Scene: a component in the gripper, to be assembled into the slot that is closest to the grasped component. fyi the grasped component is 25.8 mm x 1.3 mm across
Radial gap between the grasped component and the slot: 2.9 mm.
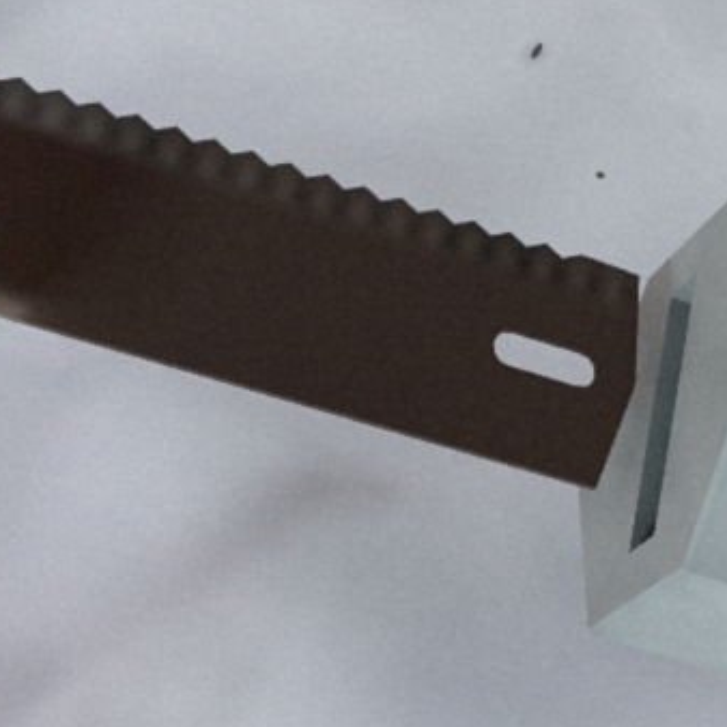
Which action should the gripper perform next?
Swing the component's back end 3° toward the viewer, pivoting on its leading end. Turn it 4° anticlockwise, as seen from its back end. Shift the component 3 mm toward the viewer. Then push it straight in.
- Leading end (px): (633, 386)
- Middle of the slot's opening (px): (662, 411)
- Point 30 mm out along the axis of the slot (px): (405, 330)
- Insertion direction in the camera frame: [0.92, 0.27, 0.27]
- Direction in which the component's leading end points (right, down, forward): [0.94, 0.27, 0.22]
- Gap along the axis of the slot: 3 mm
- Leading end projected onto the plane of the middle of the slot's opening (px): (658, 394)
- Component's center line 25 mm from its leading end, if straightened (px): (421, 318)
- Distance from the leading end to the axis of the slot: 4 mm
